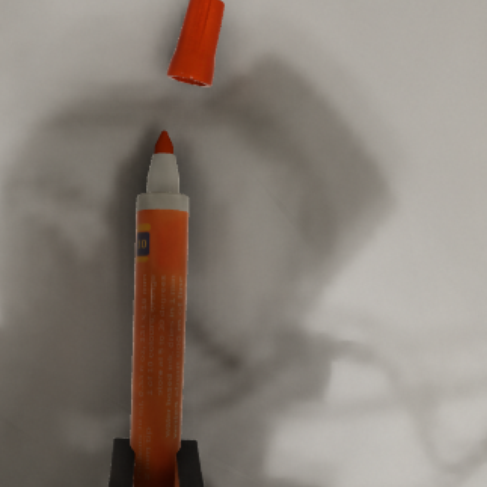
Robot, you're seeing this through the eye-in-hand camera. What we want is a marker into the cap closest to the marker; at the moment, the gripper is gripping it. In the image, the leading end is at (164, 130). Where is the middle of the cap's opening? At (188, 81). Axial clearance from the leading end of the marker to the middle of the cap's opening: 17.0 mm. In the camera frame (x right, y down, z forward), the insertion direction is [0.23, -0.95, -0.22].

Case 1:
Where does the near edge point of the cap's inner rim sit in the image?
(189, 79)

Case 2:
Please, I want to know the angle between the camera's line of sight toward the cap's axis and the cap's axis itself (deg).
83°

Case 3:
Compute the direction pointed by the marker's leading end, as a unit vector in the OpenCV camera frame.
[0.03, -1.00, 0.04]

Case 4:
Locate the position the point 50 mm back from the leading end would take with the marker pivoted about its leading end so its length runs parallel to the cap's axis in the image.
(129, 278)

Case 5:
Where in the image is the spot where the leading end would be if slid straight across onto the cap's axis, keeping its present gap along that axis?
(176, 132)

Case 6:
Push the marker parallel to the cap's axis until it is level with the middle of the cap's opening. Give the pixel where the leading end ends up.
(176, 79)

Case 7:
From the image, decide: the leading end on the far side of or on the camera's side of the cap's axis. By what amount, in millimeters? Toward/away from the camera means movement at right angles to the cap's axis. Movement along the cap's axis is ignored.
Unclear from this view: somewhere between 5 mm to the camera's side and 11 mm to the far side. I'd look again from closer, or from another side.

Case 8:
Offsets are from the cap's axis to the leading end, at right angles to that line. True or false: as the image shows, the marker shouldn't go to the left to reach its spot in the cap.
True

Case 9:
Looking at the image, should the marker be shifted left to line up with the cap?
No

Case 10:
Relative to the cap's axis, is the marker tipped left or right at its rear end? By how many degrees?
Right, 12°

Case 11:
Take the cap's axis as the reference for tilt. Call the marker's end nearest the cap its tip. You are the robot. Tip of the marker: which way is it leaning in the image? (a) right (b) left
b

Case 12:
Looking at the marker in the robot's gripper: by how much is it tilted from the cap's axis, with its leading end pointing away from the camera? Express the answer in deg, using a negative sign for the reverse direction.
15

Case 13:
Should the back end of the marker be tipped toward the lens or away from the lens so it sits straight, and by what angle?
Away from the lens, 15°
